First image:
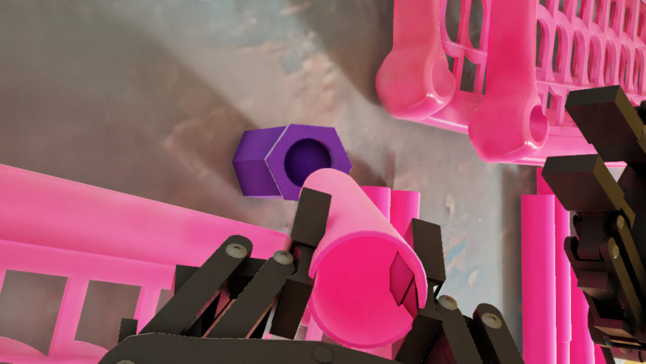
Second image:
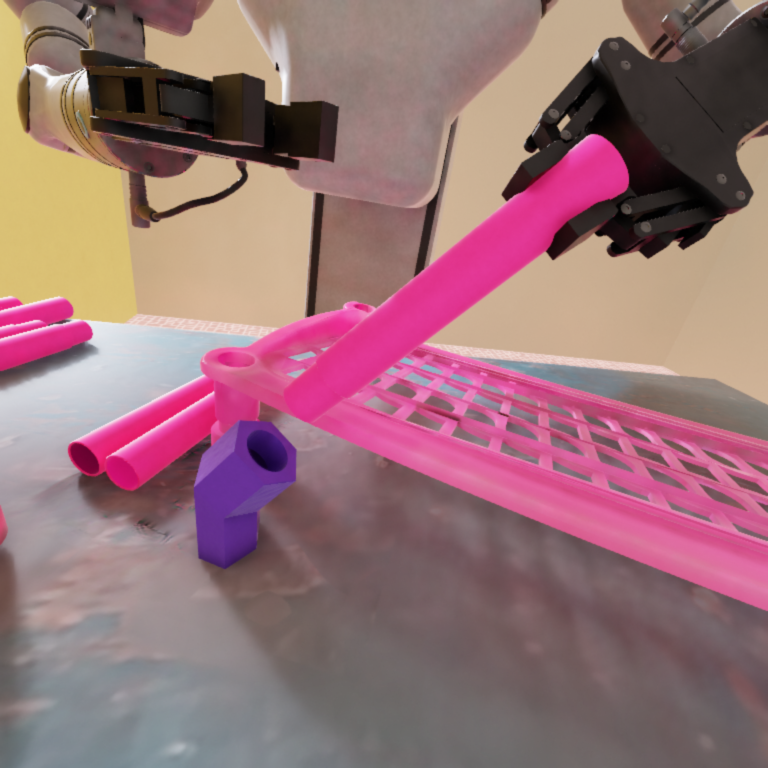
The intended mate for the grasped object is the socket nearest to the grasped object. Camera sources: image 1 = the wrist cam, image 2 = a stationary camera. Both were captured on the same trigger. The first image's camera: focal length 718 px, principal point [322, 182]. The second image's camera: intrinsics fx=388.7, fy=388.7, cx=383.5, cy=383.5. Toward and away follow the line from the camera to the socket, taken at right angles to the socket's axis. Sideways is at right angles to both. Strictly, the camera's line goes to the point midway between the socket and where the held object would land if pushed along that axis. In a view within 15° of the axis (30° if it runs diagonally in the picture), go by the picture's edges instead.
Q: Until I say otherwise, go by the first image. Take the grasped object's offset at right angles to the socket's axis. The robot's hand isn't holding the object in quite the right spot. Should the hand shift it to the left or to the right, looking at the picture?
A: It should shift it to the left.
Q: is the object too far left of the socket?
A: no
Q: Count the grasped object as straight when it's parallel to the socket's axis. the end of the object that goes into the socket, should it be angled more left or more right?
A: left
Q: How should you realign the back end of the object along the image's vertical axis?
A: Tilt it up
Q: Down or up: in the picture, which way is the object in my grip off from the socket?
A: down
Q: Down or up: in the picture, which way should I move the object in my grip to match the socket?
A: up
